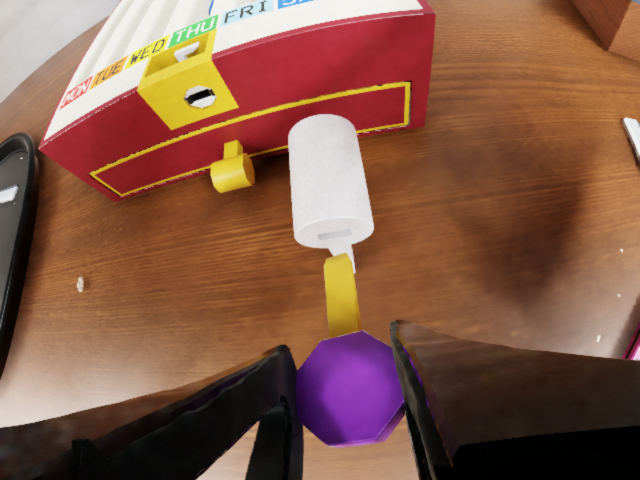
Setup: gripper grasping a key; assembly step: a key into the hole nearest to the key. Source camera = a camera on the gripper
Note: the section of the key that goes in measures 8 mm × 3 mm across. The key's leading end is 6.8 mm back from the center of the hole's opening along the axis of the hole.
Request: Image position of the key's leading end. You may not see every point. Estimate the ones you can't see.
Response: [336, 256]

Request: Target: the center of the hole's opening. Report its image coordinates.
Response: [334, 234]

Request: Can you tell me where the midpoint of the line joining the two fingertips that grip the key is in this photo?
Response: [343, 361]

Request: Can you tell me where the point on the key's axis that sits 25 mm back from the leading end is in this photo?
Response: [345, 331]

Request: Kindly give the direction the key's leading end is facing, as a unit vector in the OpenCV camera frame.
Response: [-0.05, -0.73, 0.68]

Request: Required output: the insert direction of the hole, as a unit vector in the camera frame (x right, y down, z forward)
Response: [-0.09, -0.93, 0.35]

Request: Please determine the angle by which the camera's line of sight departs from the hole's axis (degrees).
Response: 69

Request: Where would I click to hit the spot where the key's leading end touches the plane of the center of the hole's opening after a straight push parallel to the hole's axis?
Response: [334, 235]

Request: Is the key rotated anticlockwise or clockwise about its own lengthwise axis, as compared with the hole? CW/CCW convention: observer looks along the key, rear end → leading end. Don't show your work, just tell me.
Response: anticlockwise

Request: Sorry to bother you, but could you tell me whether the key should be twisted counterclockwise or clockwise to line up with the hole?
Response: Clockwise

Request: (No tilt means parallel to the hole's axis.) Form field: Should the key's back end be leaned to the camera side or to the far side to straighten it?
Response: The back end should be leaned 23° to the far side.

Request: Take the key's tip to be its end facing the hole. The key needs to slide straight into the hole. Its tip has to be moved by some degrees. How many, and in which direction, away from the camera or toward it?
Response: 23 degrees, toward the camera.
